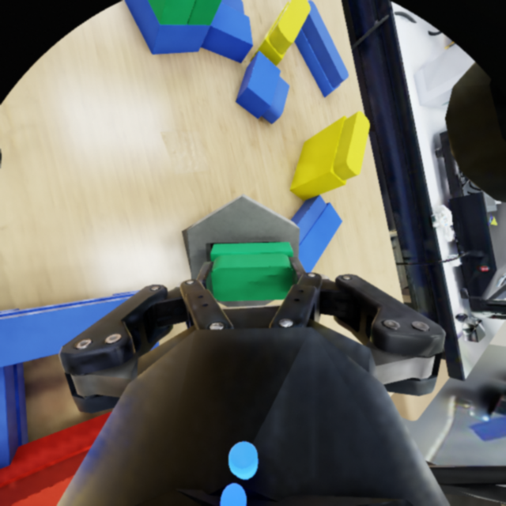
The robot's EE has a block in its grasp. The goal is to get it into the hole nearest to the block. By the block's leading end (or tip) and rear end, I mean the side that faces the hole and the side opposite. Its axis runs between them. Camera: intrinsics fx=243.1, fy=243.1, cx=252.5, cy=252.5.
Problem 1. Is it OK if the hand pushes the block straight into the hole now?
Not yet. Swing the block's rear end 7° nearer to the camera, pivoting on its leading end. Shift the block 6.7 mm to the left and 3.3 mm further from the camera. Then guide it straight in.

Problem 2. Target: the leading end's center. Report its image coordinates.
(251, 259)

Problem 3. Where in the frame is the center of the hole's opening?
(244, 260)

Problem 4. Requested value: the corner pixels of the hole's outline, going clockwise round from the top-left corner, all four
(205, 243), (281, 241), (280, 277), (208, 279)

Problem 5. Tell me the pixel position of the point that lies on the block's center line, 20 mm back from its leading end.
(252, 271)

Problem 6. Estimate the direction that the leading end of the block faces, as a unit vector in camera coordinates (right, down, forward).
[-0.02, -0.41, 0.91]

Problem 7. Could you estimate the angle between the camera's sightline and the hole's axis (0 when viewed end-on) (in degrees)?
19

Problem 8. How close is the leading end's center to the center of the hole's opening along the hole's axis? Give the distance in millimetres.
Unclear from this far: roughly 0 to 19 mm. A closer look would settle it.

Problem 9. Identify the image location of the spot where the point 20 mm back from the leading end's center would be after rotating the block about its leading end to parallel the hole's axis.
(252, 268)

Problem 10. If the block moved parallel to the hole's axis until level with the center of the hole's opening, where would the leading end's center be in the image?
(251, 257)

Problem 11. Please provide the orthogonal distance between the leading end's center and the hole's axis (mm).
7.4
